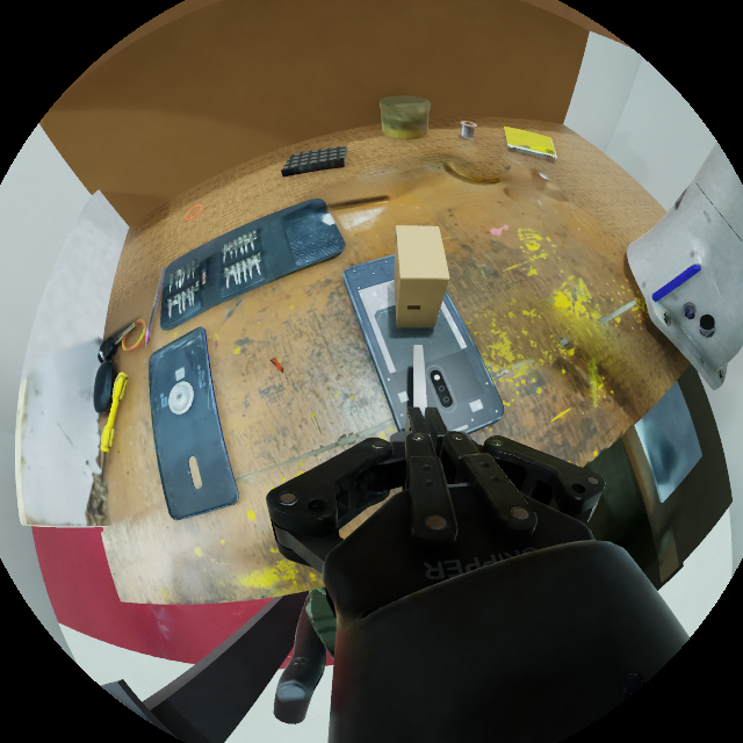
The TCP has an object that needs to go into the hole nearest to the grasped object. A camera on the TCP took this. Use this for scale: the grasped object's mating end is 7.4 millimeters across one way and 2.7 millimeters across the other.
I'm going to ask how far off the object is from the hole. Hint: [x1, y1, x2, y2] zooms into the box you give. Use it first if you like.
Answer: [350, 270, 480, 400]
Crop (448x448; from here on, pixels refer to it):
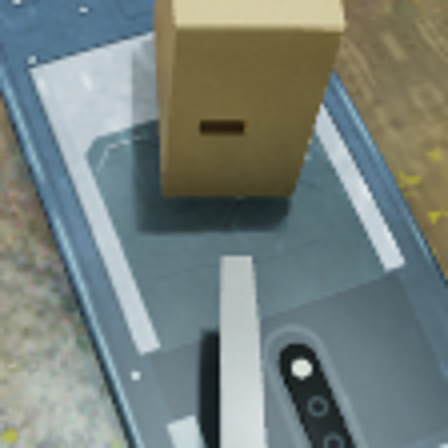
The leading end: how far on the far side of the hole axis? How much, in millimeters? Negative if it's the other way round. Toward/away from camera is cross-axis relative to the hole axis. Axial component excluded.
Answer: 2.3
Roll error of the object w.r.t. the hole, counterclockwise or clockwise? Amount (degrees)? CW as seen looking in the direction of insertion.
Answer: Hard to tell from this view: probably between 2 degrees clockwise and 45 degrees counterclockwise. A closer look or another angle would help.
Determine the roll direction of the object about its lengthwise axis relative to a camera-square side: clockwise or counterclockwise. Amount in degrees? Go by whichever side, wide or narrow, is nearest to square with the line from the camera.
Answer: Hard to tell from this view: somewhere between 17 degrees clockwise and 30 degrees counterclockwise. A closer look or another angle would help.
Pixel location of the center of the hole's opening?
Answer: (222, 127)
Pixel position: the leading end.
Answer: (236, 257)
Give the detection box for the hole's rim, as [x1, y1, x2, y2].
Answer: [198, 121, 247, 134]
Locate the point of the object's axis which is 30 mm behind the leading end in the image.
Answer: (242, 410)
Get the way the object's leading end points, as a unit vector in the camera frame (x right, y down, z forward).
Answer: [0.02, -0.95, 0.31]
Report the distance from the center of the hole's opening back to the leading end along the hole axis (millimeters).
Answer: 28.0 mm
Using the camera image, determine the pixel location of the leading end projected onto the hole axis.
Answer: (233, 252)
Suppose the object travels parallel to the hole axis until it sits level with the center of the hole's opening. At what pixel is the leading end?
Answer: (226, 133)
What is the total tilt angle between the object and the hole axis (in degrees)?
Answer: 3 degrees
